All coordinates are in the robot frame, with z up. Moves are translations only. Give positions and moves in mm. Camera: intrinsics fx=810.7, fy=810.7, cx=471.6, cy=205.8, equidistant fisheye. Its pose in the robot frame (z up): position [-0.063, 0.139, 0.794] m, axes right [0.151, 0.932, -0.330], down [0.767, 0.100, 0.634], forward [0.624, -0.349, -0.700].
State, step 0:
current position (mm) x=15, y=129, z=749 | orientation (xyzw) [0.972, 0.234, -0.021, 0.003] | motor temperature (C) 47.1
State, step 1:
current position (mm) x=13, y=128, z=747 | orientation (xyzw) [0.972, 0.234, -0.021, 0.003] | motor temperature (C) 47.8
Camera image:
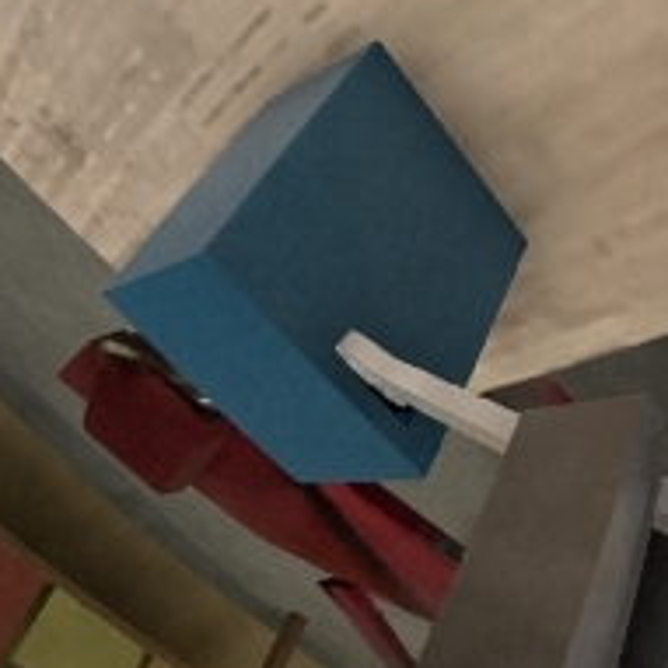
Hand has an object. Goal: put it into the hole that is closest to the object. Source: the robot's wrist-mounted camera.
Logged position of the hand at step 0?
x=15, y=129, z=749

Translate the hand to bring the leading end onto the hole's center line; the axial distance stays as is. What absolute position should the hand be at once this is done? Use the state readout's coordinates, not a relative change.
x=23, y=133, z=745

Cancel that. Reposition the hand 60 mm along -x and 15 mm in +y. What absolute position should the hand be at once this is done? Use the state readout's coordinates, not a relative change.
x=-47, y=143, z=747

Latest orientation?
[0.972, 0.234, -0.021, 0.003]
